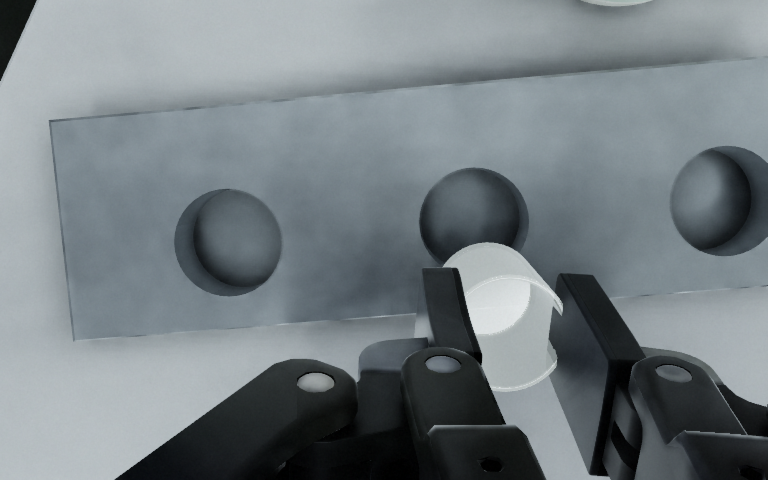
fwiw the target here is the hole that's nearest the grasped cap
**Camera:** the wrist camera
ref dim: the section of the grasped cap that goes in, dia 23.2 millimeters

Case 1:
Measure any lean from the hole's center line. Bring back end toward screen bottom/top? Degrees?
Toward screen top, 9.6°
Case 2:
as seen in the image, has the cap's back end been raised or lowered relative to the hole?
it's been lowered.
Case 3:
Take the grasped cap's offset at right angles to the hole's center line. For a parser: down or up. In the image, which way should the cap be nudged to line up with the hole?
up
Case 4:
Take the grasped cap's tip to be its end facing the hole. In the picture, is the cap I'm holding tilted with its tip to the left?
Yes
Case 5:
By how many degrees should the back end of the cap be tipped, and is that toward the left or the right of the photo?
4.2°, toward the left.
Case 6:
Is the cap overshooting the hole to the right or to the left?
right
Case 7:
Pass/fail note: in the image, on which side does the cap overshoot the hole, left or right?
Right
